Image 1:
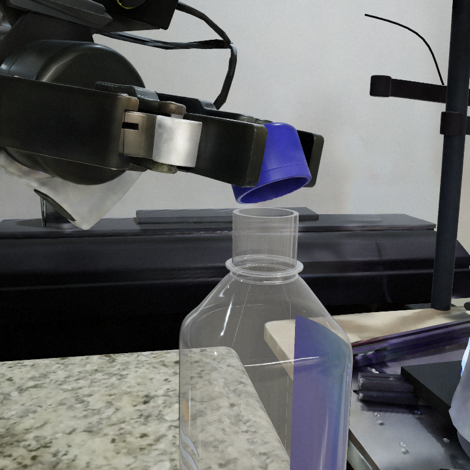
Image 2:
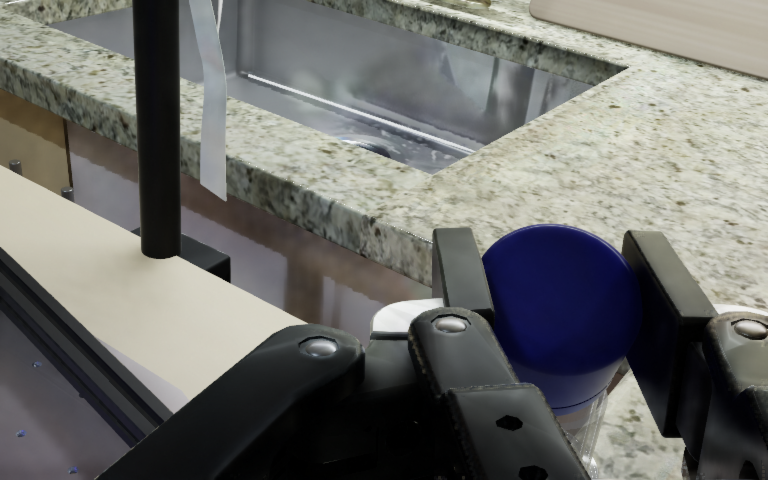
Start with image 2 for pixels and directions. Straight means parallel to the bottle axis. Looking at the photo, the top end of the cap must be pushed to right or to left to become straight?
left
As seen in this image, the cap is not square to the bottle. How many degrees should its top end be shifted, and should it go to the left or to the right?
4 degrees, to the left
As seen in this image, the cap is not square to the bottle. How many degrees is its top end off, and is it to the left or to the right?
4 degrees, to the right
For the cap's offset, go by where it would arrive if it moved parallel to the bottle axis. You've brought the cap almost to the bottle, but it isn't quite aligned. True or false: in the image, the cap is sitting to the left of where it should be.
True
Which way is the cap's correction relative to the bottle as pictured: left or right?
Right
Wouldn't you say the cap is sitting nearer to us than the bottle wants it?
No
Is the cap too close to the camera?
No.
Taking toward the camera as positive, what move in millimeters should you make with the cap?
1.7 mm
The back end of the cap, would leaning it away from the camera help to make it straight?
Yes
